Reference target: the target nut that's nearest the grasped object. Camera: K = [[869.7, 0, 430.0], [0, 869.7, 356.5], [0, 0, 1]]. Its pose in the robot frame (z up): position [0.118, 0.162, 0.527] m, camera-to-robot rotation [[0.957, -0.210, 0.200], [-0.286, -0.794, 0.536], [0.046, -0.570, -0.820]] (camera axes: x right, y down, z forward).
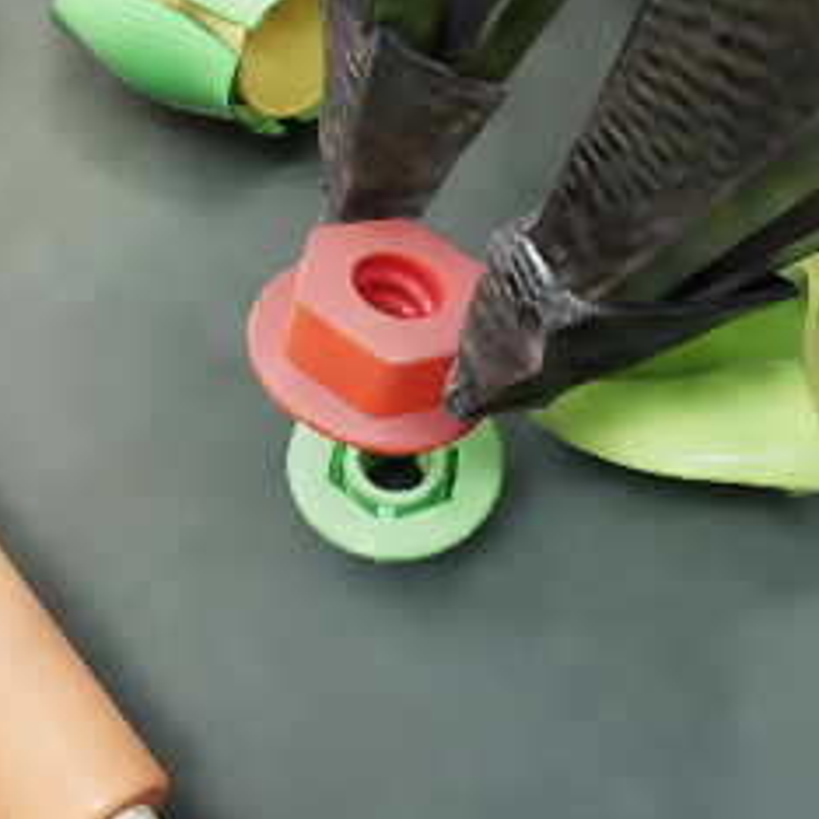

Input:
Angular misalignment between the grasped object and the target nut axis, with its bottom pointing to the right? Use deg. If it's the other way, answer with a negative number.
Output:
-14
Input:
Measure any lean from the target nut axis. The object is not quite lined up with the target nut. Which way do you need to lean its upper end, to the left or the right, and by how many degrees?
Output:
To the left, 14°
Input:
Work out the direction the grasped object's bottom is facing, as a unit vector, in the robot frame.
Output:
[-0.27, -0.08, -0.96]
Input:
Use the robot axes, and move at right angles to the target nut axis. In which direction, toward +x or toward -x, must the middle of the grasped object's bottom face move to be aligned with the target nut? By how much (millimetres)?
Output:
3 mm +x
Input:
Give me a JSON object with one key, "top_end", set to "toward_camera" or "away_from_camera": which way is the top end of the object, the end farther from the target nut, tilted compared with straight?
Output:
{"top_end": "away_from_camera"}
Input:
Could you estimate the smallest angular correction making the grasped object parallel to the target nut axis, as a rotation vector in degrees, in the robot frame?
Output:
[4, -15, 0]
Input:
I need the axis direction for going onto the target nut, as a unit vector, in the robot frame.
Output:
[0.00, 0.00, -1.00]
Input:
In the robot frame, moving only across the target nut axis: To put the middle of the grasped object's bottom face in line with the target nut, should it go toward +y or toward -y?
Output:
-y
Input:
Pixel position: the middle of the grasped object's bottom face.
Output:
(375, 353)
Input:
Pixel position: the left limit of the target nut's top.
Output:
(286, 453)
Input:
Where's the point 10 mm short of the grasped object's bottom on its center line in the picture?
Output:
(393, 301)
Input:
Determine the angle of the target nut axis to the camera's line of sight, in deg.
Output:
28
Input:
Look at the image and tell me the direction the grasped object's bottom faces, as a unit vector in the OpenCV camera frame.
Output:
[-0.28, 0.66, 0.70]
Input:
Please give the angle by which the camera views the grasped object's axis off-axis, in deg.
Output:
45
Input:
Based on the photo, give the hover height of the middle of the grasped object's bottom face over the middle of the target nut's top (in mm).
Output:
26
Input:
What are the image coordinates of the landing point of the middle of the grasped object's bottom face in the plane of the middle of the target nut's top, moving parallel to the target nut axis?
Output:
(376, 447)
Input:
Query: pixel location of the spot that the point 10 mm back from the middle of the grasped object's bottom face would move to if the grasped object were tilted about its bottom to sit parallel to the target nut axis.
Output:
(375, 307)
